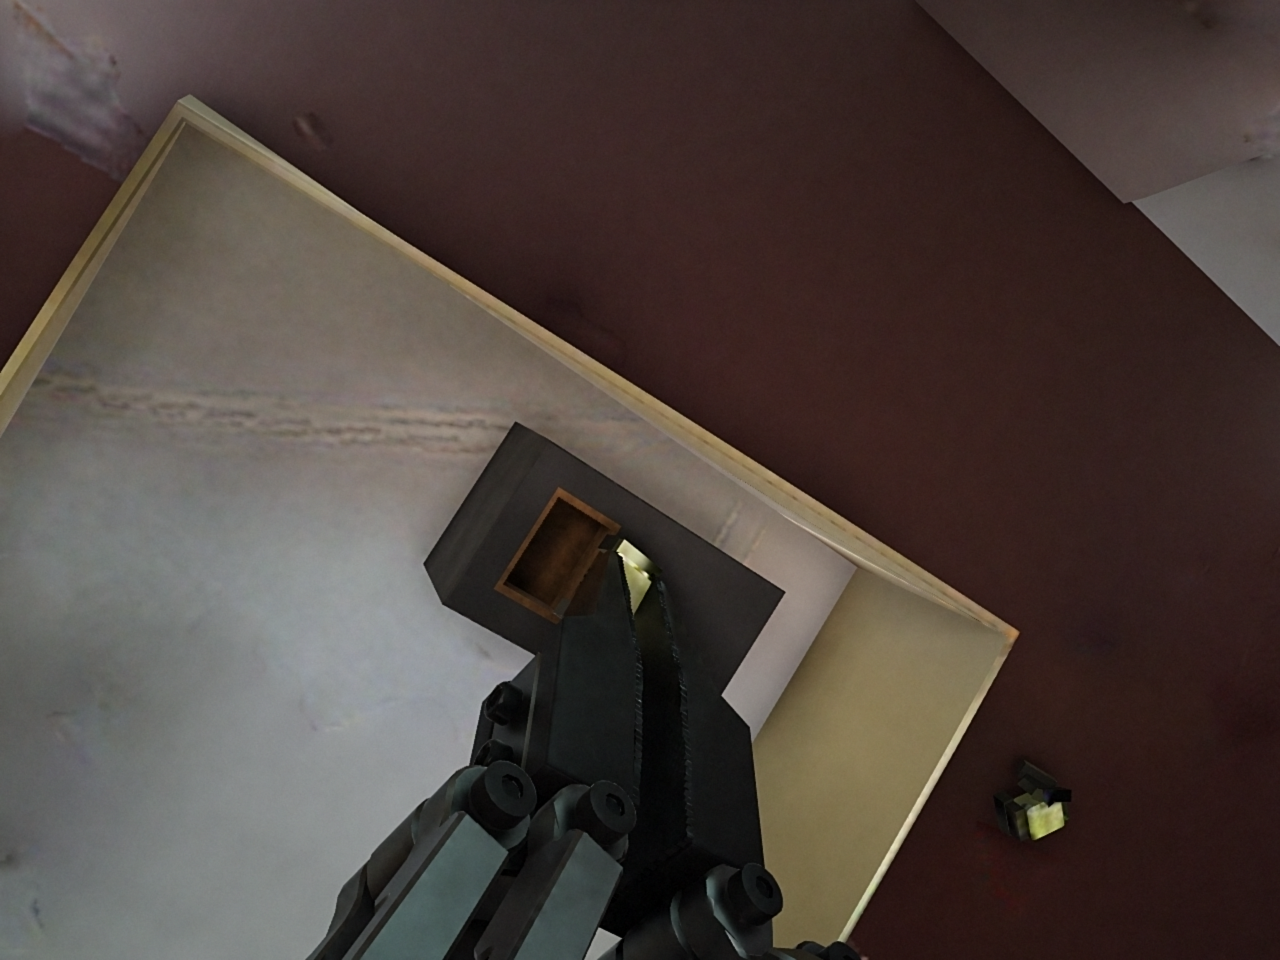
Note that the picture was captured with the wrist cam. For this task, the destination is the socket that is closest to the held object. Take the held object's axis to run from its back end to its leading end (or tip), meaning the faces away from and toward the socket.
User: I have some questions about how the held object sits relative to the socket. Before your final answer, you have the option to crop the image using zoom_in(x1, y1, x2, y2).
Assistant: zoom_in(470, 430, 740, 700)
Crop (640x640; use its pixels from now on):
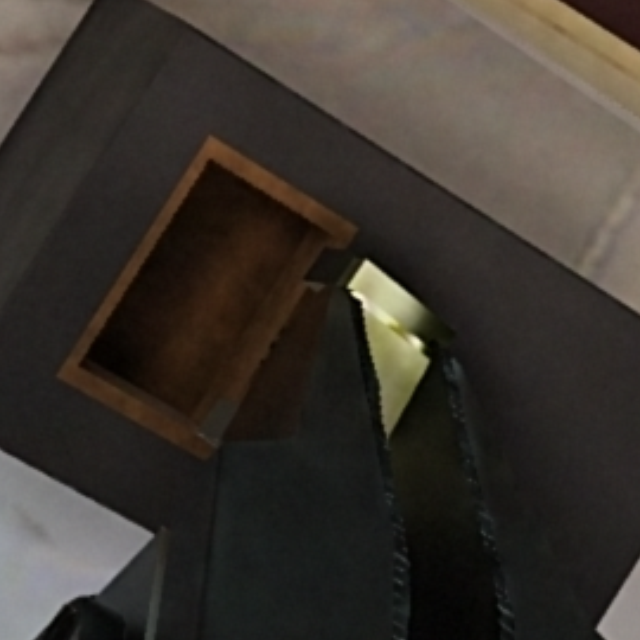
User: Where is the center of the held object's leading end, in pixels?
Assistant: x=304, y=377
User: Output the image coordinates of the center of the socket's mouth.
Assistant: x=209, y=301
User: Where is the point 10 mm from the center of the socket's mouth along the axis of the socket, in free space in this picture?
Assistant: x=244, y=334
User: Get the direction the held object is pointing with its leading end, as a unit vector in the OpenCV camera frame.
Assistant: [-0.42, 0.00, 0.91]
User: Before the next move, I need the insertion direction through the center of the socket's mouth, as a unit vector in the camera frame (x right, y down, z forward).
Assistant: [-0.31, -0.16, 0.94]
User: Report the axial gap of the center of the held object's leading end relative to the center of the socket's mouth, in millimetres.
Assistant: 1.6 mm
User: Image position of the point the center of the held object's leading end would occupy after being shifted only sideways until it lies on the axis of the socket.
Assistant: x=215, y=306
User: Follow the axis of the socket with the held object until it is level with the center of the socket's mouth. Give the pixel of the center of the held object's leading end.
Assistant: x=298, y=371
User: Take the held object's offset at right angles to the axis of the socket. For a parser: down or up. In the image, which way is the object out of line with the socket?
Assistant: down
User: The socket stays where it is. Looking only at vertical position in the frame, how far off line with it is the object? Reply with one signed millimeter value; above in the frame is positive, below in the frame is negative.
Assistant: -5.9 mm
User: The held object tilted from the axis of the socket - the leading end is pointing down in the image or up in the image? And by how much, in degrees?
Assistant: down, 9 degrees
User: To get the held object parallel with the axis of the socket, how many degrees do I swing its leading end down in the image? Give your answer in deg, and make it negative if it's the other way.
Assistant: -9
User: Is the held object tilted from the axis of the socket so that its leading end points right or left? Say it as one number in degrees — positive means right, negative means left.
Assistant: -7
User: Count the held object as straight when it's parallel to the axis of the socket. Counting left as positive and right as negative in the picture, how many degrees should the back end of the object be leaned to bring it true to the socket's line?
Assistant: 7°
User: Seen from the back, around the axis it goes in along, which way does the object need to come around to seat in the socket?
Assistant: Counterclockwise
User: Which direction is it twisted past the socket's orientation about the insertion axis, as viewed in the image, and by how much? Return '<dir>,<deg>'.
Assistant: clockwise,7
